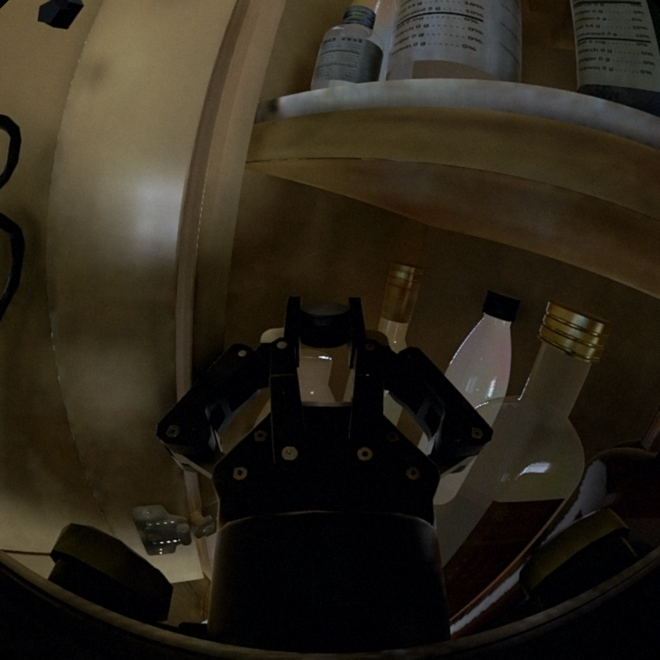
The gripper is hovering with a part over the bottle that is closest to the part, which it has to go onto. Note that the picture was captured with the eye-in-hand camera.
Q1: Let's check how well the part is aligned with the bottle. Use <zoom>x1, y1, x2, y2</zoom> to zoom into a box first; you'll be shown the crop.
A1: <zoom>260, 280, 380, 400</zoom>
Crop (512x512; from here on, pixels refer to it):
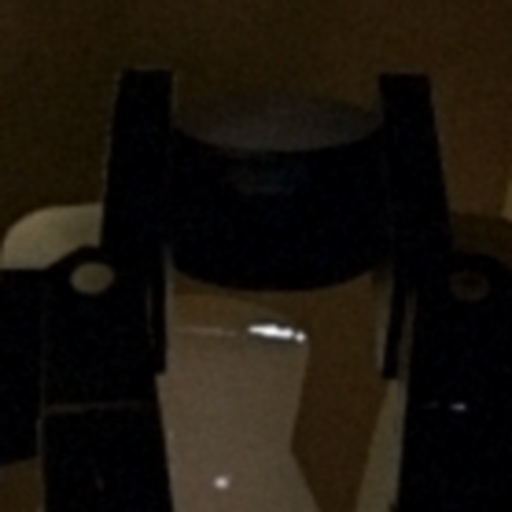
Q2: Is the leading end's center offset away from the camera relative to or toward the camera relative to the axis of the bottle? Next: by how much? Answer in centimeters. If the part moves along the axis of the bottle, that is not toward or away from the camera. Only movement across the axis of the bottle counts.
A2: 0.03 cm away
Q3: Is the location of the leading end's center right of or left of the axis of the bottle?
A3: Right
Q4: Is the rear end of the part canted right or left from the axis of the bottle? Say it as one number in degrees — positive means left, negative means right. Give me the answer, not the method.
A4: 8.3
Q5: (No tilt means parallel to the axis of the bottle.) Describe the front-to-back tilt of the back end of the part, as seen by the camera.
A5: Leaning toward the camera
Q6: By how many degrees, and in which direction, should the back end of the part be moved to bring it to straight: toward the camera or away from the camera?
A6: 1.8°, away from the camera
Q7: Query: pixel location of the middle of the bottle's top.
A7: (222, 331)
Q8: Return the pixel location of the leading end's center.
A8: (270, 250)
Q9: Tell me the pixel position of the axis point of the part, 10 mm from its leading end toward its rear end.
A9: (272, 181)
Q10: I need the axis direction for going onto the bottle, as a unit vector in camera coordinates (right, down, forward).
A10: [-0.18, 0.93, 0.32]
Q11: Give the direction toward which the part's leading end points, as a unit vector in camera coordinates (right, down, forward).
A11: [-0.03, 0.94, 0.35]
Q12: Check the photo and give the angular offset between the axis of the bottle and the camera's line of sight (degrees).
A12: 66.1
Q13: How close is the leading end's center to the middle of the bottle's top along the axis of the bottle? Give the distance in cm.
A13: 1.31 cm
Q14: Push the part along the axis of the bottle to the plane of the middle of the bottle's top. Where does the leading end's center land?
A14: (255, 336)
